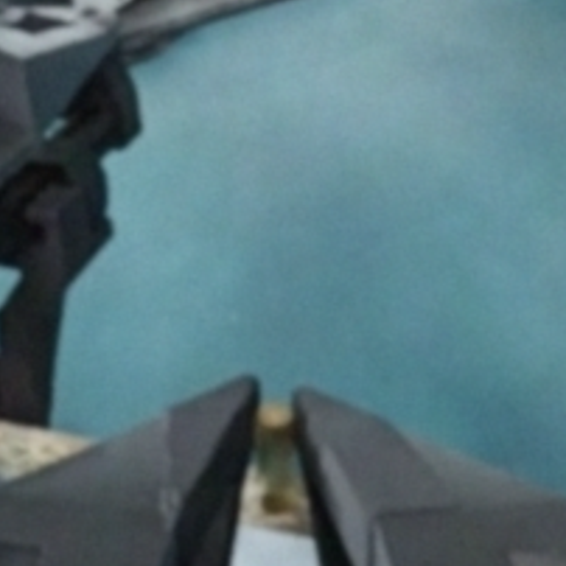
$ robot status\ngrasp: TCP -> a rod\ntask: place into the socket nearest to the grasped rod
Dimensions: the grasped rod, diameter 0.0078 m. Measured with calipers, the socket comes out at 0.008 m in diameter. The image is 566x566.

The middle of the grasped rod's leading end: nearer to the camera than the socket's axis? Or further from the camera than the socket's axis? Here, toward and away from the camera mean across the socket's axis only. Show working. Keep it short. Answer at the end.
Lower end at [273, 481], socket at [278, 501]
Gap along the axis ≈ 4.2 mm
Pushed straight in, it lands at [278, 494]
Its miss has a component of 6.3 px further from the camera
Scale that way ≈ 3.6 px/mm
Offset = 6.3 / 3.6 = 1.8 mm
So: Further
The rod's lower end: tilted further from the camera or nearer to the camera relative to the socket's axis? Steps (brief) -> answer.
Lower end at [273, 481]
20 mm back along its center line: [275, 427]
If it were straight, that would be at [249, 414]
The difference has a component of 17.3 px nearer to the camera
At about 3.66 px/mm, that's 17.3 / 3.66 = 4.7 mm
Its top leans asin(4.7 / 20) = 14° that way, so its lower end points further from the camera
So: Further
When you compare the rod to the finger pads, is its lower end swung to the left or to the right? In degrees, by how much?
0°
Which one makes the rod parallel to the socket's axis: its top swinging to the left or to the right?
Left
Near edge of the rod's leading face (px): [277, 496]
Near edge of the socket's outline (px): [283, 515]
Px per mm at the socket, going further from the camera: 3.6
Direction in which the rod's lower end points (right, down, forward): [0.03, 0.63, 0.78]
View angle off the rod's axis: 30°
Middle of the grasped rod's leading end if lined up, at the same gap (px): [273, 488]
